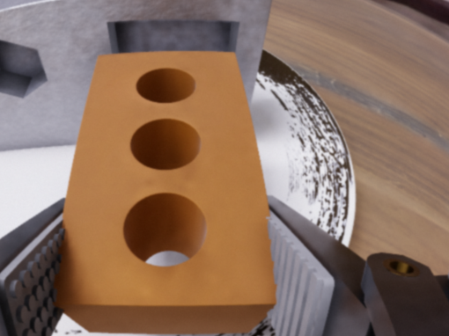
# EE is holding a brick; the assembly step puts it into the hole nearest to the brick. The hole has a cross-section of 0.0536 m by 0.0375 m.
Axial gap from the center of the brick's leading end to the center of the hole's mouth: 15 mm
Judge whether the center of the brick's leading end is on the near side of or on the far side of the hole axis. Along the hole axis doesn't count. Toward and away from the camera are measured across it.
Far side
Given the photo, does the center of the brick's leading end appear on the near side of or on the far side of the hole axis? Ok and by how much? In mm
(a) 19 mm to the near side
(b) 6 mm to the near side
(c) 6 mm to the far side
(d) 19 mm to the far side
c
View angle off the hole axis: 33°
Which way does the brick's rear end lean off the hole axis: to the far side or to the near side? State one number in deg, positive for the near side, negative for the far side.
1
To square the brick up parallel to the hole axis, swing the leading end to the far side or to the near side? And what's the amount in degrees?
1° to the near side
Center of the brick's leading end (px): (167, 86)
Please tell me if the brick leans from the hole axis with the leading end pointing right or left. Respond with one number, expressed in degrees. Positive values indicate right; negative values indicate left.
0
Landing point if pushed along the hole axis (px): (167, 66)
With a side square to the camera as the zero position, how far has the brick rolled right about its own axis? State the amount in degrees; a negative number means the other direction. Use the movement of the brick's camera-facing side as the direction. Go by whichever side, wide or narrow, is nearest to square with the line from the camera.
-2
